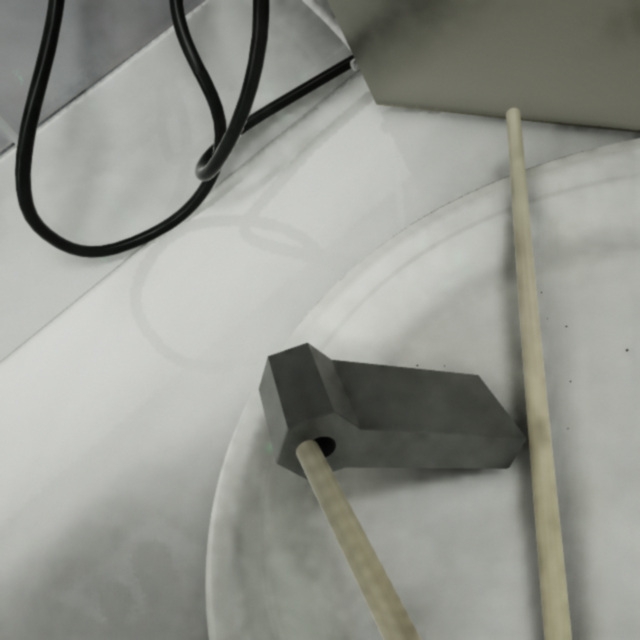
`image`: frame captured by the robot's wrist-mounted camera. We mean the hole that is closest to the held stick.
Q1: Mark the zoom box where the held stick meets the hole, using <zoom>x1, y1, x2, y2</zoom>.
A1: <zoom>210, 380, 380, 550</zoom>
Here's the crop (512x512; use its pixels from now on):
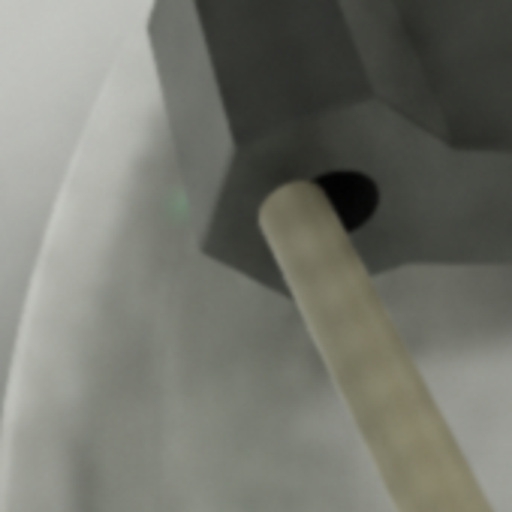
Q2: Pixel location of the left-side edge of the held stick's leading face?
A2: [257, 219]
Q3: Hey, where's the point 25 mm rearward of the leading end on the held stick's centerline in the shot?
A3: [414, 453]
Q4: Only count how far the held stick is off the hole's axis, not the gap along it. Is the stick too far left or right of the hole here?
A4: left
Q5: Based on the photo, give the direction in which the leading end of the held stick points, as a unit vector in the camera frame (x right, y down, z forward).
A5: [-0.34, -0.46, 0.82]
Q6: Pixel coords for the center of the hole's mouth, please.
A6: [334, 204]
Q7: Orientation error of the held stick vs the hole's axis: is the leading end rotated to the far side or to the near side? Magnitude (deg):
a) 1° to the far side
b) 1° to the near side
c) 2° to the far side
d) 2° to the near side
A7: c
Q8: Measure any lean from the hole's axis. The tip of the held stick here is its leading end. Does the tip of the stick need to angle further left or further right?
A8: Further right
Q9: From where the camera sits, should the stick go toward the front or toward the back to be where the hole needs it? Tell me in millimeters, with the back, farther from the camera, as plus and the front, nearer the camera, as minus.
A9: +4.1 mm
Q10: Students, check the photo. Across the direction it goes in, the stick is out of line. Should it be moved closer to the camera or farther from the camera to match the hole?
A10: Farther
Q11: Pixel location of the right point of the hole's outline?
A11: [378, 189]
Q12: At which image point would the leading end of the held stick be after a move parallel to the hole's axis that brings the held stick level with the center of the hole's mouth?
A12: [284, 183]
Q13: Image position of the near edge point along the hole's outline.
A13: [325, 173]
